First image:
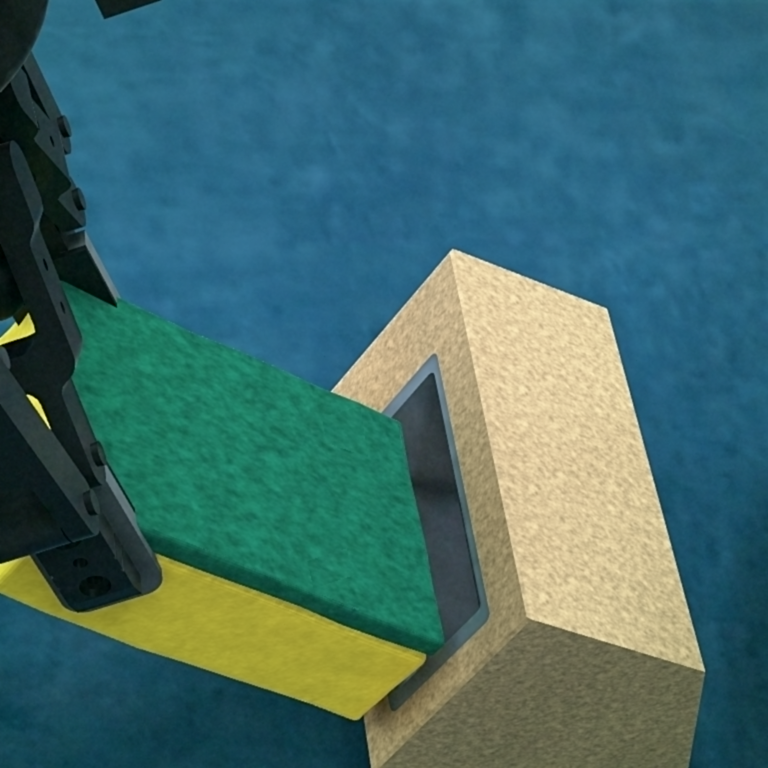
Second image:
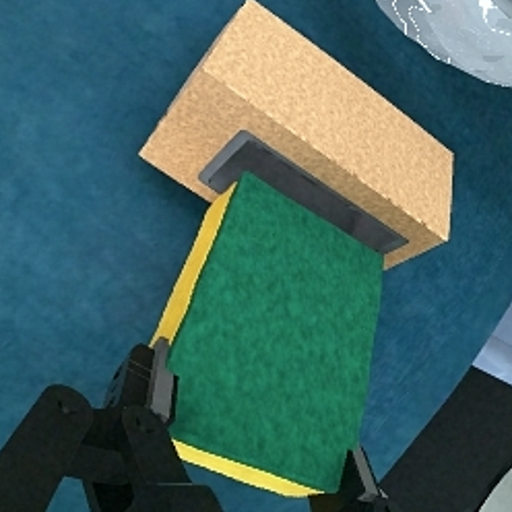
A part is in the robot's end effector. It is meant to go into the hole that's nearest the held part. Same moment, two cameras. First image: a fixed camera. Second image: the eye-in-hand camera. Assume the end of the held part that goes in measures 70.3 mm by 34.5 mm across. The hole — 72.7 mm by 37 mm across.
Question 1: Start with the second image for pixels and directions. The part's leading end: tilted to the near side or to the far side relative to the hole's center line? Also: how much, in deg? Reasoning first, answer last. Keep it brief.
If it were straight, the part would be seen about 56° from end-on
It's seen about 51° from end-on
Its tail end leans 56 - 51 = 5° to the near side, so its leading end points to the far side
=> Far side, 5°
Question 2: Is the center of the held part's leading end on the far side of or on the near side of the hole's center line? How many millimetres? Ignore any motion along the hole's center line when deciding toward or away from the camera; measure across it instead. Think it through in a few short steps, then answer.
The second image: leading end at (295, 232), hole at (301, 211)
The first image: leading end at (382, 569), hole at (412, 529)
Let g be the gap along the axis, d the offset away from the second image's camera, and s the offset to the right in the second image
s ≈ 0.3 mm
In the second image it looks 9.0 mm out along the axis: 0.81 g + 0.59 d = 9.0
In the first image it looks 11.1 mm across the axis (down is positive): 0.95 d + 0.31 s = 11.1
Solving: g = 2.7 mm, d = 11.6 mm
=> Far side, 11.6 mm
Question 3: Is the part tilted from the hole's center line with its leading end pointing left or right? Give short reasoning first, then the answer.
Leading end at (295, 232)
50 mm back along its center line: (265, 337)
If it were straight, that would be at (259, 340)
The difference has a component of 5.3 px right
At about 2.82 px/mm, that's 5.3 / 2.82 = 1.9 mm
Its tail end leans asin(1.9 / 50) = 2° that way, so its leading end points left
=> Left
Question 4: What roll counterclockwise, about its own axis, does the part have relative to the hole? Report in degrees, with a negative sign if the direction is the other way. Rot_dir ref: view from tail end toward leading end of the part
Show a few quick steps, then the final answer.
Across its leading end, its midline runs from (225, 188) to (358, 270)
Matched to the hole, that would run from (226, 187) to (357, 271)
So it's rolled about 1° counterclockwise
=> 1
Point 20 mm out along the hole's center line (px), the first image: (341, 507)
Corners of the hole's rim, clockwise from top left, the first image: (434, 368), (481, 607), (390, 698), (353, 460)
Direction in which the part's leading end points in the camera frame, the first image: [0.78, 0.35, 0.52]
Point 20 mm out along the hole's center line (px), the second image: (288, 252)
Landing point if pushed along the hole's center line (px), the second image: (297, 227)
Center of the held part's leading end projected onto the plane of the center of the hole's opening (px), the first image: (391, 572)
